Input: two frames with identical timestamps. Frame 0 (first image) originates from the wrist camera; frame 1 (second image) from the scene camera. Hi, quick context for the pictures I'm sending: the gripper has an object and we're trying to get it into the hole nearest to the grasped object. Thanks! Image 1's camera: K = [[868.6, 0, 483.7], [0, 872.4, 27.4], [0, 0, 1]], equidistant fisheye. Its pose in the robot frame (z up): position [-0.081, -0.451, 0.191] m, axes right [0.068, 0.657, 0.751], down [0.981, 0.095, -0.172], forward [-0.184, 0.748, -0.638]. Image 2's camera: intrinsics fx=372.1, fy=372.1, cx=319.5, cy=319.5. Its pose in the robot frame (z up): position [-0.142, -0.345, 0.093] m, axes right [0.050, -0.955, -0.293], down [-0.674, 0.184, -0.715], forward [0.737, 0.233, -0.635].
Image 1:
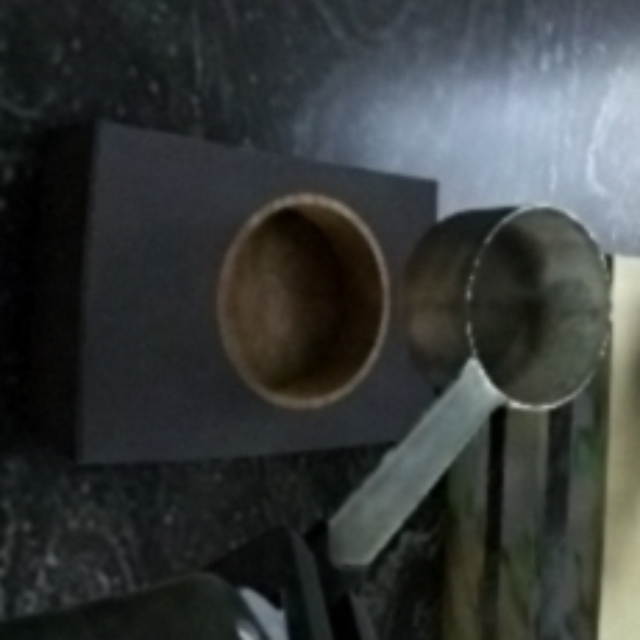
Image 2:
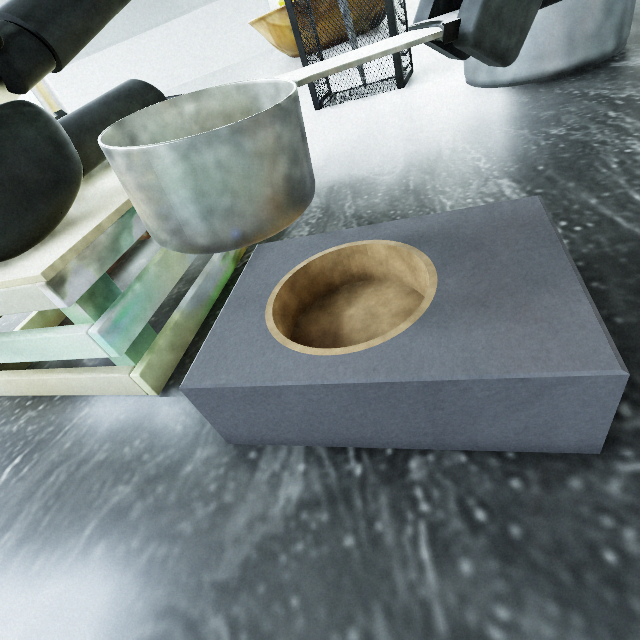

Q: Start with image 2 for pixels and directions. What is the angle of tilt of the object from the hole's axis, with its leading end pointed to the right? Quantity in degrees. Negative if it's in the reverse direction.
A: -6
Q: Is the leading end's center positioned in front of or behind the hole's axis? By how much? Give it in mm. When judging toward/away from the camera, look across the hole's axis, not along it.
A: 7.9 mm behind
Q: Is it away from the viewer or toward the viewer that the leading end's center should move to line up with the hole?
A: Toward
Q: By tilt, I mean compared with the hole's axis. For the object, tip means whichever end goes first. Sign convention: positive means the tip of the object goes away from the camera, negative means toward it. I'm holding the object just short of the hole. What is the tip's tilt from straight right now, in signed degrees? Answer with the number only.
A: 3
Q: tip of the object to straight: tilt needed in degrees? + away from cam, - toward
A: -3°
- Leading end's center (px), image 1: (468, 304)
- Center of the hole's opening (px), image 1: (310, 301)
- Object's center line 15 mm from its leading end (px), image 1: (514, 306)
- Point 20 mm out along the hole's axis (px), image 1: (366, 307)
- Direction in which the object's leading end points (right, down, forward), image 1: [-0.67, 0.21, 0.72]
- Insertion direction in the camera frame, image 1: [-0.75, 0.17, 0.64]
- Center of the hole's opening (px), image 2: (346, 289)
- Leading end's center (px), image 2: (236, 211)
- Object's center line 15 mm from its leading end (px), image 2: (214, 151)
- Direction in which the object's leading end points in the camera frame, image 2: [0.18, 0.72, 0.68]
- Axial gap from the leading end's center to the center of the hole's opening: 29.7 mm
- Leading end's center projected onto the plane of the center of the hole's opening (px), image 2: (278, 299)
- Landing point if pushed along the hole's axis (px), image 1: (378, 299)
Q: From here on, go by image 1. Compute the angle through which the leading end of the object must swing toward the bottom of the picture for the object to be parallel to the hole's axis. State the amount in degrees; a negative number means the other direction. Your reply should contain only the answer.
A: 0
